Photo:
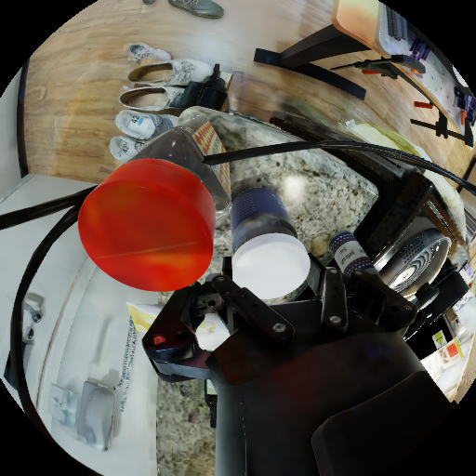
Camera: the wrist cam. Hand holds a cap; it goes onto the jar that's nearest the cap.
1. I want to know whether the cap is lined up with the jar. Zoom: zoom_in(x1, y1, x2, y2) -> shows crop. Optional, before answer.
zoom_in(200, 180, 330, 310)
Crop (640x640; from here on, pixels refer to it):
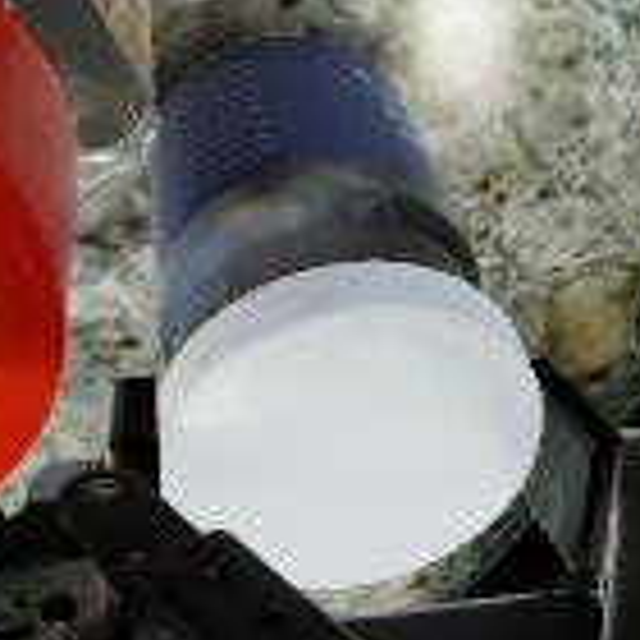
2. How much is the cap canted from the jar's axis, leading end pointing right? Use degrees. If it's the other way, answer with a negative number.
0
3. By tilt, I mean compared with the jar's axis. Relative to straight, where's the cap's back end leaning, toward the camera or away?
It's leaning toward the camera.
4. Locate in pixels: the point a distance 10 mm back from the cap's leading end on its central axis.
(353, 463)
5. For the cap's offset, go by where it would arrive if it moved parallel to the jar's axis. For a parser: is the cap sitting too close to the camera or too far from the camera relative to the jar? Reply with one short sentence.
It is too close to the camera.
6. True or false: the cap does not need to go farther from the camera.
False
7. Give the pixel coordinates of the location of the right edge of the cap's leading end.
(527, 373)
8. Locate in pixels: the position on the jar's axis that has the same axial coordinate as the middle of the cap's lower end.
(349, 434)
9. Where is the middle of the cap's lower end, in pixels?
(343, 422)
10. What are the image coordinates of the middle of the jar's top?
(336, 384)
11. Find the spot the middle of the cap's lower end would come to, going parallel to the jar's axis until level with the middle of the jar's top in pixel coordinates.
(331, 372)
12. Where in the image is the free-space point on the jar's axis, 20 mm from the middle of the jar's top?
(358, 471)
